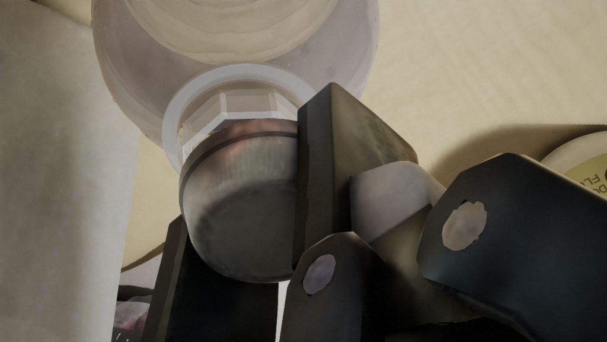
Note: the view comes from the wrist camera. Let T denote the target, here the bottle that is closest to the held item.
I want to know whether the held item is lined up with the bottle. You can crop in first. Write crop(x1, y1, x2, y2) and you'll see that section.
crop(80, 32, 390, 342)
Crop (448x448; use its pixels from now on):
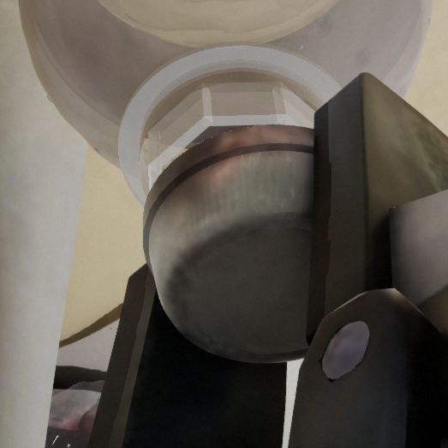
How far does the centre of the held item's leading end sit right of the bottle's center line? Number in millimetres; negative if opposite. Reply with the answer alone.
+2.6
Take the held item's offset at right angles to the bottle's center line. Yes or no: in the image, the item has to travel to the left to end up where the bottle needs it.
Yes
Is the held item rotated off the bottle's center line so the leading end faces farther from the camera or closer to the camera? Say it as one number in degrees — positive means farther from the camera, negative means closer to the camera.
-5
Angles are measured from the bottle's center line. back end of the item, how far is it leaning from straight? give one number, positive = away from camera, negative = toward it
+5°
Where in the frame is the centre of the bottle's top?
(244, 194)
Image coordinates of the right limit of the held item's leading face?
(393, 208)
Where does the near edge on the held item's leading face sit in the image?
(259, 124)
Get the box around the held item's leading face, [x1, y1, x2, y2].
[142, 124, 390, 304]
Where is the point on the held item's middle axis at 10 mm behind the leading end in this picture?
(276, 285)
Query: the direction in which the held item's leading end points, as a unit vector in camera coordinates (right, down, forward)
[-0.12, -0.69, 0.71]
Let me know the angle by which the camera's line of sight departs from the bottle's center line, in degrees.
38°
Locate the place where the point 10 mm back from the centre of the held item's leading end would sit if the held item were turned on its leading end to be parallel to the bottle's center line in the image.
(275, 279)
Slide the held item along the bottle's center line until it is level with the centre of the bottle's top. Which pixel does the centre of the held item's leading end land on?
(265, 193)
